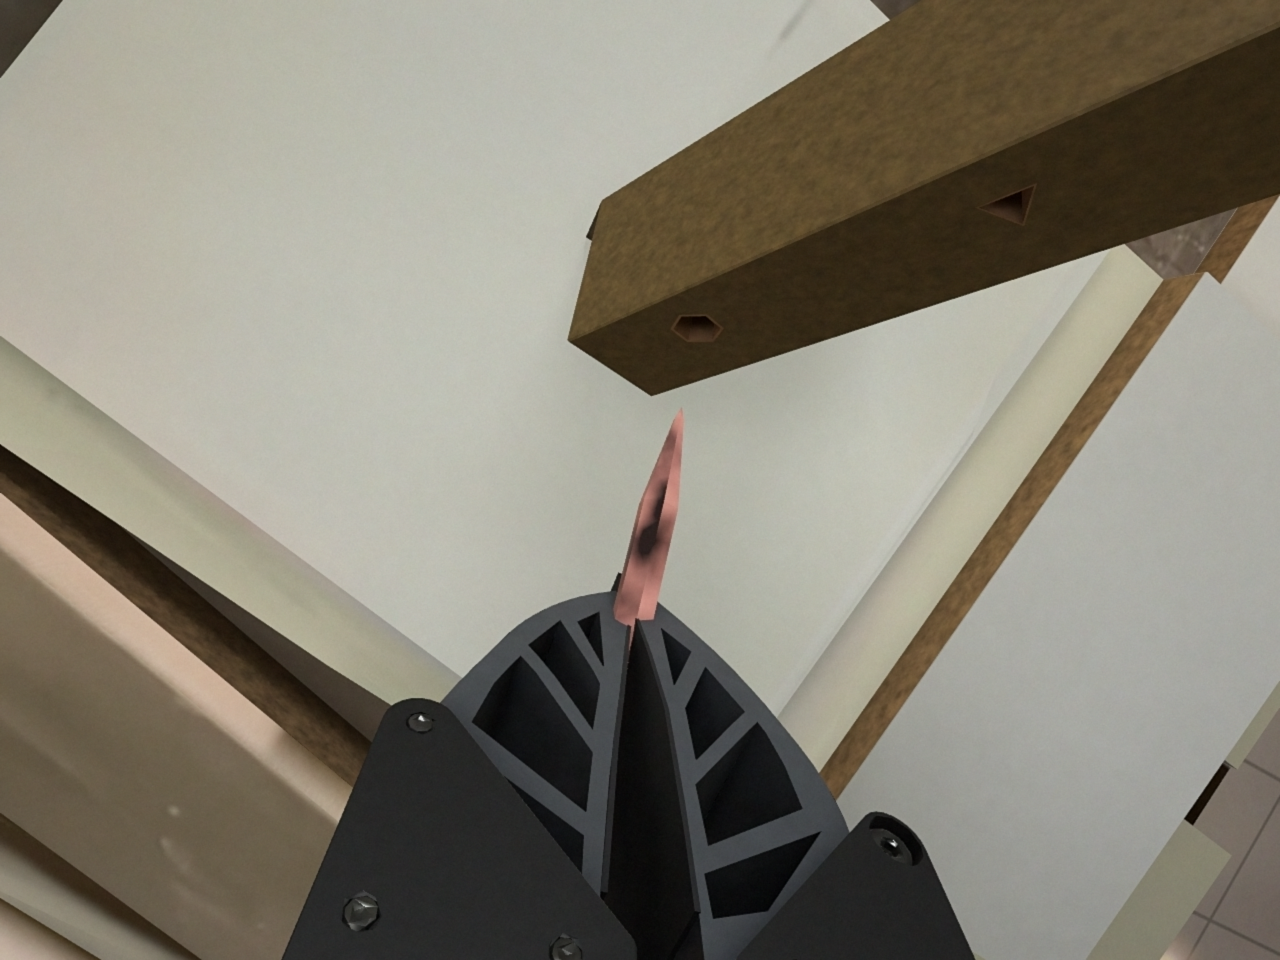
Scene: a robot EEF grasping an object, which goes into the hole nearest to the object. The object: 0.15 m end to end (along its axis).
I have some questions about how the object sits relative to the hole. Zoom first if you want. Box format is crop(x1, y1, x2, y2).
crop(540, 260, 840, 560)
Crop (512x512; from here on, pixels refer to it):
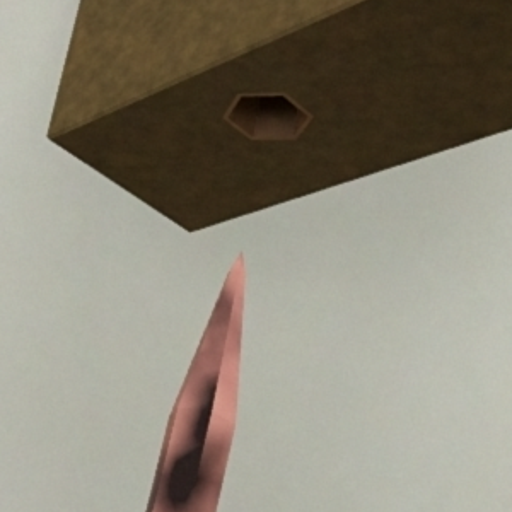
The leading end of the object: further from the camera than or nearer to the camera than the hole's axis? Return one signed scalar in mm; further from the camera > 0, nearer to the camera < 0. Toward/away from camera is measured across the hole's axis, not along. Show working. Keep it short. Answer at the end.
Leading end at (242, 250), hole at (267, 117)
Gap along the axis ≈ 18.7 mm
Pushed straight in, it lands at (267, 106)
Its miss has a component of 10.8 px nearer to the camera
Scale that way ≈ 5.04 px/mm
Offset = 10.8 / 5.04 = 2.1 mm
Answer: -2.1
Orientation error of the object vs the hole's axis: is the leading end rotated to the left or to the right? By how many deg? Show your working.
Leading end at (242, 250)
20 mm back along its center line: (202, 420)
If it were straight, that would be at (212, 421)
The difference has a component of 10.9 px to the left
At about 9.78 px/mm, that's 10.9 / 9.78 = 1.1 mm
Its rear end leans asin(1.1 / 20) = 3° that way, so its leading end points to the right
Answer: 3 degrees right
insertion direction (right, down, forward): [0.17, -0.91, 0.37]
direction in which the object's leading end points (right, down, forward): [0.23, -0.91, 0.35]
